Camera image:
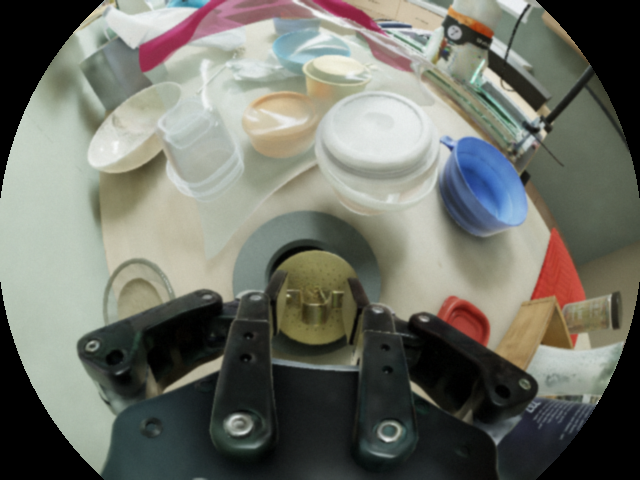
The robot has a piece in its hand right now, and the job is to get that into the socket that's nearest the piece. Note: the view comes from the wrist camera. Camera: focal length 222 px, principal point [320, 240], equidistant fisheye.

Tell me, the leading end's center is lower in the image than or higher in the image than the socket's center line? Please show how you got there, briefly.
Leading end at [315, 298], socket at [307, 279]
Gap along the axis ≈ 17.7 mm
Pushed straight in, it lands at [314, 300]
Its miss has a component of 20.9 px down in the image
Scale that way ≈ 1.43 px/mm
Offset = 20.9 / 1.43 = 14.6 mm
Answer: Lower

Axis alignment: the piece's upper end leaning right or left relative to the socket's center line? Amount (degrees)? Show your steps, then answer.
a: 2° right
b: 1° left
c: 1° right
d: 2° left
Leading end at [315, 298]
30 mm back along its center line: [316, 309]
If it were straight, that would be at [318, 294]
The difference has a component of 2.1 px left
At about 2.1 px/mm, that's 2.1 / 2.1 = 1.0 mm
Its upper end leans asin(1.0 / 30) = 2° that way, so its leading end points right
Answer: d

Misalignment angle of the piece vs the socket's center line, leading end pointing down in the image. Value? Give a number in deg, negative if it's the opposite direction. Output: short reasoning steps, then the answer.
Leading end at [315, 298]
30 mm back along its center line: [316, 309]
If it were straight, that would be at [318, 294]
The difference has a component of 14.9 px down in the image
At about 2.08 px/mm, that's 14.9 / 2.08 = 7.2 mm
Its upper end leans asin(7.2 / 30) = 14° that way, so its leading end points up in the image
Answer: -14

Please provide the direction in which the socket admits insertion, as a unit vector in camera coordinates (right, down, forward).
[-0.07, 0.33, 0.94]

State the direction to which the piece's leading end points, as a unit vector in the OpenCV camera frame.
[-0.04, 0.09, 0.99]
